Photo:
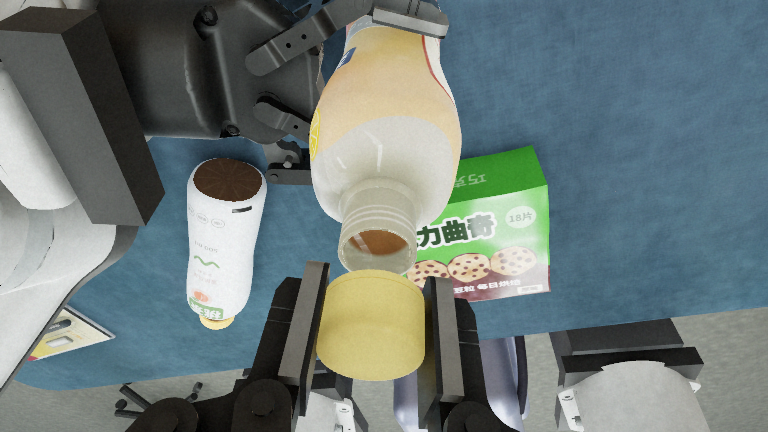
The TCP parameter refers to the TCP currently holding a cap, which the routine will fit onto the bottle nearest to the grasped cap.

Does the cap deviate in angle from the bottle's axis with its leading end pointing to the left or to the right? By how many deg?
0 degrees
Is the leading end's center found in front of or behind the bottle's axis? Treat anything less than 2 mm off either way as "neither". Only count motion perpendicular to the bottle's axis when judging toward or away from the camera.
behind
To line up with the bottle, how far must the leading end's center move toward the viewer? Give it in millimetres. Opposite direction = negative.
5
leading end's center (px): [374, 301]
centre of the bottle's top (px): [377, 255]
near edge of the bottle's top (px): [379, 226]
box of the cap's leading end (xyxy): [324, 268, 424, 328]
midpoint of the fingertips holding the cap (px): [374, 303]
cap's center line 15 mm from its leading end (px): [370, 345]
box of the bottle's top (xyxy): [337, 227, 416, 280]
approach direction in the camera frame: [0.04, -0.68, 0.73]
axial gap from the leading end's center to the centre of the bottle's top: 14 mm
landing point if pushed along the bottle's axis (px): [376, 265]
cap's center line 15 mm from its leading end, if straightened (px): [371, 345]
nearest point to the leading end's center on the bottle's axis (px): [374, 291]
